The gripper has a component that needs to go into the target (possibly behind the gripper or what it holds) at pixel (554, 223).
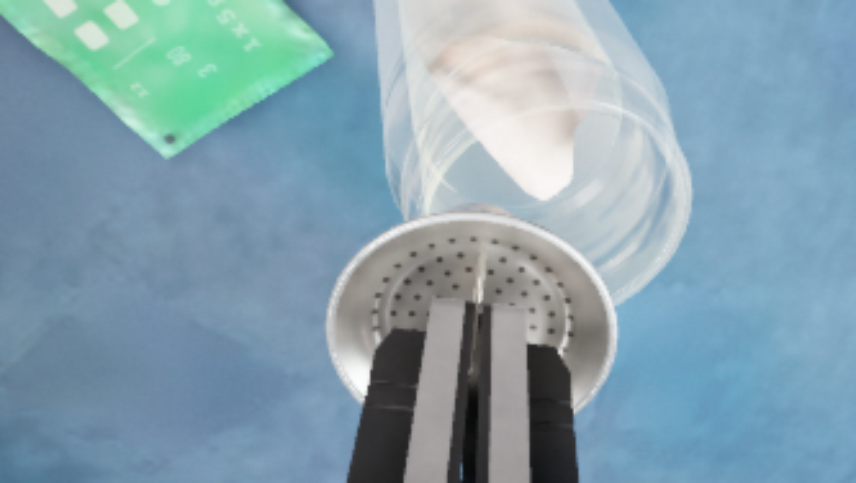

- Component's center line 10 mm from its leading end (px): (475, 279)
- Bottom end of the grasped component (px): (477, 249)
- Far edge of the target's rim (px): (574, 313)
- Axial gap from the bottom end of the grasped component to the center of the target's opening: 4.9 mm
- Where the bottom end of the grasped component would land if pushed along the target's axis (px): (474, 234)
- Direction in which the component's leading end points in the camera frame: [0.02, -0.47, 0.88]

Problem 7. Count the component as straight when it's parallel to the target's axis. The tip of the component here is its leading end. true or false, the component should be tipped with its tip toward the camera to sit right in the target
true

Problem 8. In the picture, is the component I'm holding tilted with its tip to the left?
No

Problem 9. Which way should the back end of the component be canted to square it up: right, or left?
It should be canted right.
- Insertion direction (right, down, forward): [-0.14, -0.55, 0.82]
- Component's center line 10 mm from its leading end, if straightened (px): (484, 284)
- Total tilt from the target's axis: 10.9°
